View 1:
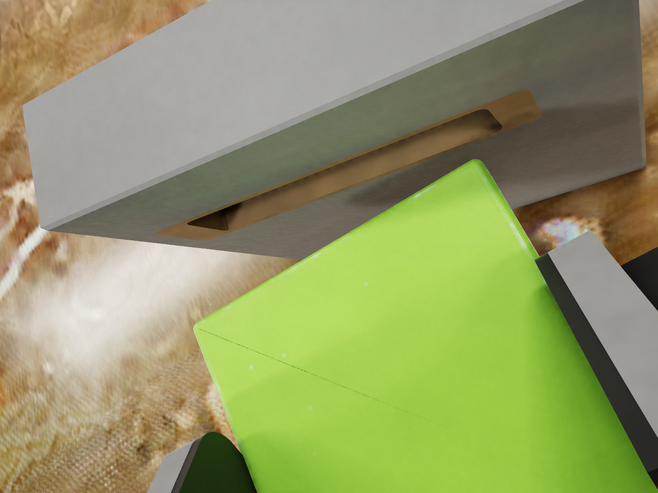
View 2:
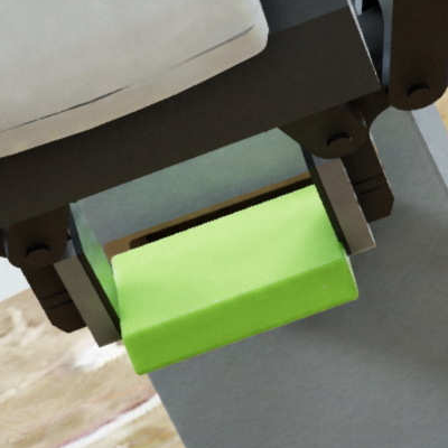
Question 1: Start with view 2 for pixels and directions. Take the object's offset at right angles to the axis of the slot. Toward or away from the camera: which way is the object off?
Toward the camera

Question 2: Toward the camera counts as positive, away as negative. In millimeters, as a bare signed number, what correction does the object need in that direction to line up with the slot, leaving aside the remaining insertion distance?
-2.7

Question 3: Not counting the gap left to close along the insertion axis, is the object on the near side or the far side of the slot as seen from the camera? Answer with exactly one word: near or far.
near

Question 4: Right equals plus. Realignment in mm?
3.4 mm

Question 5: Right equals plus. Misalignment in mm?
-3.4 mm

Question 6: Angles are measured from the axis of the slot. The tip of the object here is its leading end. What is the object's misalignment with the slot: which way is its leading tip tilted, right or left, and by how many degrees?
Left, 8.7 degrees

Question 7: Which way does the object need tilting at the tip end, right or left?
Right

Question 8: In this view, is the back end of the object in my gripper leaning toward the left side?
No

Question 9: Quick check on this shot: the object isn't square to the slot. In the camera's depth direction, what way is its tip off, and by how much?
Away from the camera, 10.7°

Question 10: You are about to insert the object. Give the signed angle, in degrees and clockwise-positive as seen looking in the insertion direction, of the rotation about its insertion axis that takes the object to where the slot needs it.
-4.9°

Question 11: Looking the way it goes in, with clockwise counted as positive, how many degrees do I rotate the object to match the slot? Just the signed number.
-4.9
